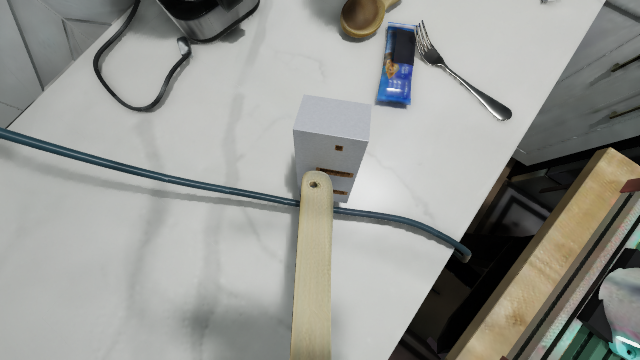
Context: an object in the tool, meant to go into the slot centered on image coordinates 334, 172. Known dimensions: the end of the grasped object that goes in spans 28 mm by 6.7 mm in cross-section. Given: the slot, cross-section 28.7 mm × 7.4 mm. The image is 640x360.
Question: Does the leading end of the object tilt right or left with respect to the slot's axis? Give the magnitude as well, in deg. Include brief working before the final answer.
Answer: Leading end at (316, 172)
50 mm back along its center line: (316, 218)
If it were straight, that would be at (305, 222)
The difference has a component of 9.5 px right
At about 1.24 px/mm, that's 9.5 / 1.24 = 7.7 mm
Its back end leans asin(7.7 / 50) = 9° that way, so its leading end points left
Answer: 9° left
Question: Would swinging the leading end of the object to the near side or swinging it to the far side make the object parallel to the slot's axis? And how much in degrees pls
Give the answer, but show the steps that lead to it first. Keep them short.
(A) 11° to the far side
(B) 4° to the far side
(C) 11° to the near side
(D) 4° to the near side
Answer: If it were straight, the object would be seen about 57° from end-on
It's seen about 46° from end-on
Its back end leans 57 - 46 = 11° to the near side, so its leading end points to the far side
Answer: C
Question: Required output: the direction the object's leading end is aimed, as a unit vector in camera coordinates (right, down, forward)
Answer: [0.00, -0.74, 0.67]
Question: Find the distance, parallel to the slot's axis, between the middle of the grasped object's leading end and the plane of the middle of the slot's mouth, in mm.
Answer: 2.1 mm
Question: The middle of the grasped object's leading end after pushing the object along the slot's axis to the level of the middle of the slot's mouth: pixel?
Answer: (317, 170)
